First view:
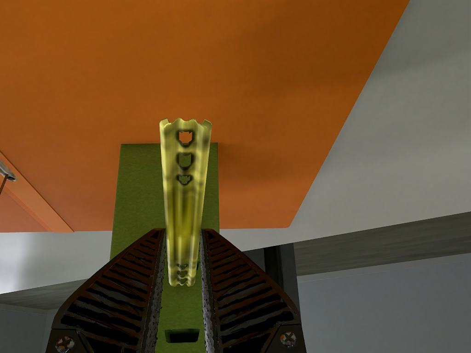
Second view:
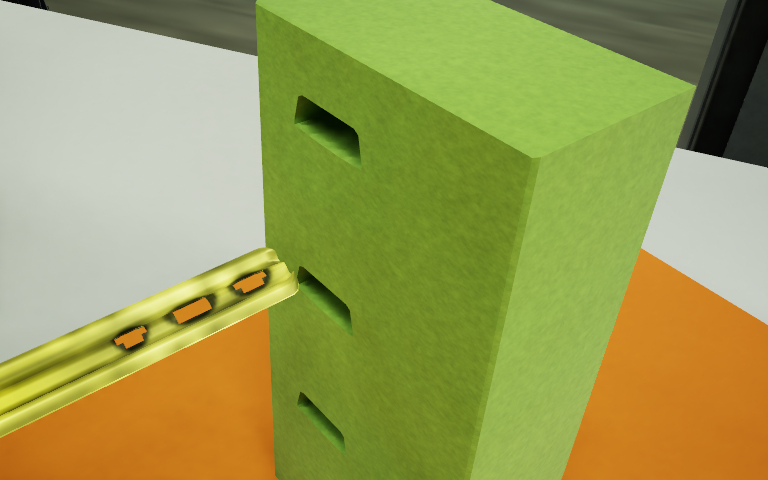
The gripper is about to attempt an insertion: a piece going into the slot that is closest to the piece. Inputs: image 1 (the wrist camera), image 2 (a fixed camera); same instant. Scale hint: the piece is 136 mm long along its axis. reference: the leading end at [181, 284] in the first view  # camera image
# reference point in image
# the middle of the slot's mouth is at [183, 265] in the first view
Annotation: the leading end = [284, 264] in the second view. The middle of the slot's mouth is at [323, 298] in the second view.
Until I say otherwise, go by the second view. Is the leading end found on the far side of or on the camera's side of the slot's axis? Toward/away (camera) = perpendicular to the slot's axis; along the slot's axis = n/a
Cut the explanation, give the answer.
Camera's side
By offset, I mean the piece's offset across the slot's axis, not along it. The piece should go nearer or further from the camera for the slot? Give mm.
Further, 9.0 mm.
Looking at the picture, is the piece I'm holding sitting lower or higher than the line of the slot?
higher
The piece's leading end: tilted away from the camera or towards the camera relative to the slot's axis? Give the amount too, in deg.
8 degrees towards
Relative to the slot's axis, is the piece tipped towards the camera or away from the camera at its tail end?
Away
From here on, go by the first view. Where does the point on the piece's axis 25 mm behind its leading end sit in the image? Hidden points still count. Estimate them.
[182, 268]
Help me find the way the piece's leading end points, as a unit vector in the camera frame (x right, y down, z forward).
[-0.12, 0.53, 0.84]
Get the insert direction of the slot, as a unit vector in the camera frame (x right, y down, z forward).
[-0.03, 0.43, 0.90]
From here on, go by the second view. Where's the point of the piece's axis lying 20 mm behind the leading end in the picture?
[179, 313]
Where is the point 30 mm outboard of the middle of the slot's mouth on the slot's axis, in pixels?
[183, 367]
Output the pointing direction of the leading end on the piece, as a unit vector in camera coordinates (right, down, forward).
[0.81, -0.39, 0.43]
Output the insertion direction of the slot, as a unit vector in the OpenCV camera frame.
[0.76, -0.36, 0.55]
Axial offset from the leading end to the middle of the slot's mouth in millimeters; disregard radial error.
8.7 mm
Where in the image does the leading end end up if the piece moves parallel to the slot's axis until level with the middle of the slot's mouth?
[323, 246]
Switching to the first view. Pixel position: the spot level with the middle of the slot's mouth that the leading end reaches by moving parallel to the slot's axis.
[183, 288]
